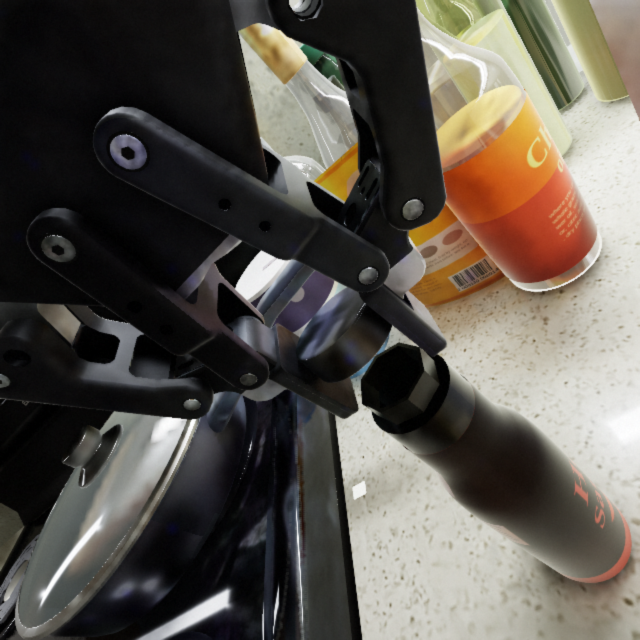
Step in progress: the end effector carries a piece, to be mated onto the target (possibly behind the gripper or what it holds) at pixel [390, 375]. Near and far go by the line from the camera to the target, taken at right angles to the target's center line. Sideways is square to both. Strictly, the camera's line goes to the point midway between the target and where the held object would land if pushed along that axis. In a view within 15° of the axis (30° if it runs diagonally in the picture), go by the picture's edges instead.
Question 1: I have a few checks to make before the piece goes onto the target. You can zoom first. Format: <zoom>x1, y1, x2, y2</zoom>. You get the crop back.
<zoom>280, 260, 450, 430</zoom>
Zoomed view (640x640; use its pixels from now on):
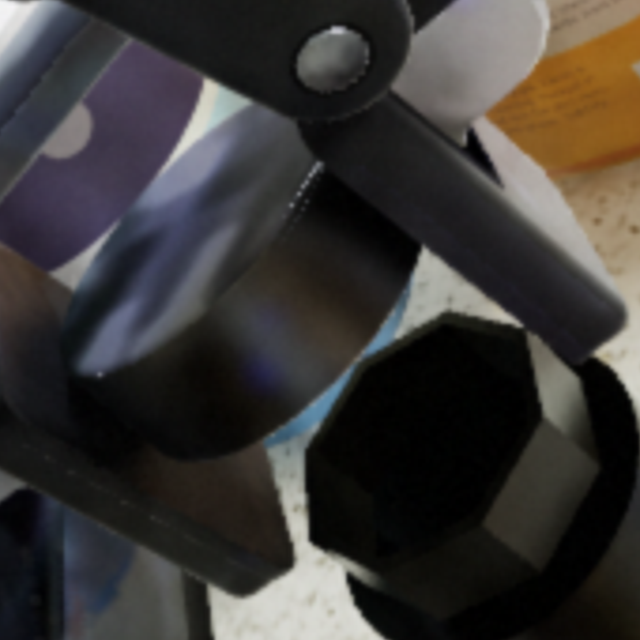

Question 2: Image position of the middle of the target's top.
(415, 435)

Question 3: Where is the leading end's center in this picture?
(287, 314)

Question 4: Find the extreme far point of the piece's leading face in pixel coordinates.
(232, 271)

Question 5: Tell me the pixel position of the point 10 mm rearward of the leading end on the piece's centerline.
(207, 241)

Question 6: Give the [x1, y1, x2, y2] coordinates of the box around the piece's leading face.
[154, 172, 434, 468]

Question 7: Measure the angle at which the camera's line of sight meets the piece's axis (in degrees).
65 degrees

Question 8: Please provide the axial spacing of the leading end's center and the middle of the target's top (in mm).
16 mm

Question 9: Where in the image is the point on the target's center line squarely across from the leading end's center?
(301, 340)

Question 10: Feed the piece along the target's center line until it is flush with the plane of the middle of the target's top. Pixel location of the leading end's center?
(399, 408)

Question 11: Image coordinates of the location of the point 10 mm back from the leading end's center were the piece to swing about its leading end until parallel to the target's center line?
(210, 250)

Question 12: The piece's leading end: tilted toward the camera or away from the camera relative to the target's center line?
Toward

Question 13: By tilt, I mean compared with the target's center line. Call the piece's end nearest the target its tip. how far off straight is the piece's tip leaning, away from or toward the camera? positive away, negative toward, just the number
-9°

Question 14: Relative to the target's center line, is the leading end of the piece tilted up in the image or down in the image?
Down

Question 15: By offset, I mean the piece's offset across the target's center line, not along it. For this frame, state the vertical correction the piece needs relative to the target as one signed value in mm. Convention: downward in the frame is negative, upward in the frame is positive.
-1 mm

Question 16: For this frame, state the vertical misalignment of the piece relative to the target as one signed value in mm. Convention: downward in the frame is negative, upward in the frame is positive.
+1 mm

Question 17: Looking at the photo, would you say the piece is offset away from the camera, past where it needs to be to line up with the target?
Yes

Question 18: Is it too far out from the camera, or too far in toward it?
Too far out from the camera, 4 mm.
